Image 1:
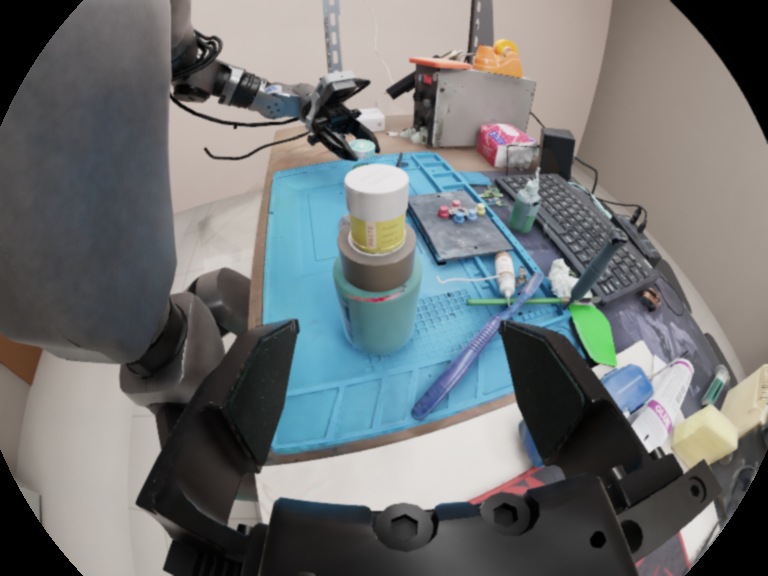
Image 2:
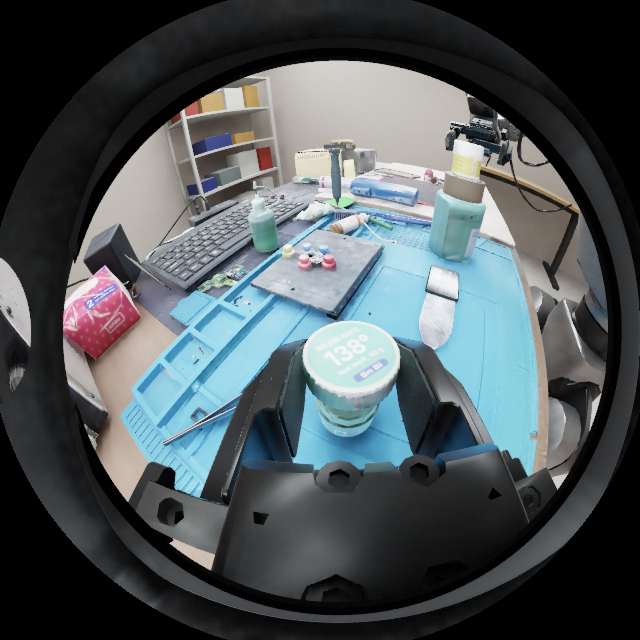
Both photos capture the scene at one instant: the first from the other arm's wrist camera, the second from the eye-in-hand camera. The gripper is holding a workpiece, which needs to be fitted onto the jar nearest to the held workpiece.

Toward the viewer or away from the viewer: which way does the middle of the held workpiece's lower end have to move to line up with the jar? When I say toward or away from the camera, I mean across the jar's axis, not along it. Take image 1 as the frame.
toward

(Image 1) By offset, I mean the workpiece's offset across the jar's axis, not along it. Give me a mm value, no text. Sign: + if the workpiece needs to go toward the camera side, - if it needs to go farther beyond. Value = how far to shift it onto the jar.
2.0

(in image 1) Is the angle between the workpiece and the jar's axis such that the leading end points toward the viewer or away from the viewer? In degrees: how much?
7° away

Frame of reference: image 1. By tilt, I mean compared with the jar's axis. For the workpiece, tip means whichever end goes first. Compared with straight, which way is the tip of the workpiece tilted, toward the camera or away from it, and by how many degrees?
Away from the camera, 7°

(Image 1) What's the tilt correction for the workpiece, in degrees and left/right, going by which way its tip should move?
5° right

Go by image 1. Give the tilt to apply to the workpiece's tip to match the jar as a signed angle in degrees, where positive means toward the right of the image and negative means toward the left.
+5°

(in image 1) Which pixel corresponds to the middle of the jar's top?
(363, 167)

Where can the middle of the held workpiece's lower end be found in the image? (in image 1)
(361, 152)

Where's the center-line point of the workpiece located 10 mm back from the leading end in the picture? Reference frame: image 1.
(361, 146)

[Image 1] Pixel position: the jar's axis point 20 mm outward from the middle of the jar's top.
(362, 155)

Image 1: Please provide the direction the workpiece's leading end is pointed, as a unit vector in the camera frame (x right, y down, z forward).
[-0.09, 0.56, 0.82]

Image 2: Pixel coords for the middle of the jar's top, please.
(348, 390)

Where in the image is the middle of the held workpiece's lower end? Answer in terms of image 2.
(350, 371)

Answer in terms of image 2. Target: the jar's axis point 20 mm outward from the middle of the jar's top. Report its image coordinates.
(350, 371)

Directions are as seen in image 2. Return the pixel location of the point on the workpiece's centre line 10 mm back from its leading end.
(351, 355)

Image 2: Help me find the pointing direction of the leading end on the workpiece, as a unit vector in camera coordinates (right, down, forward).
[0.06, 0.78, 0.62]

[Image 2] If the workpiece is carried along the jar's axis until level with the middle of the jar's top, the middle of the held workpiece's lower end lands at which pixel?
(348, 395)

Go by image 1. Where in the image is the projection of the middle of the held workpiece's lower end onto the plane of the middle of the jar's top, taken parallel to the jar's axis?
(362, 167)
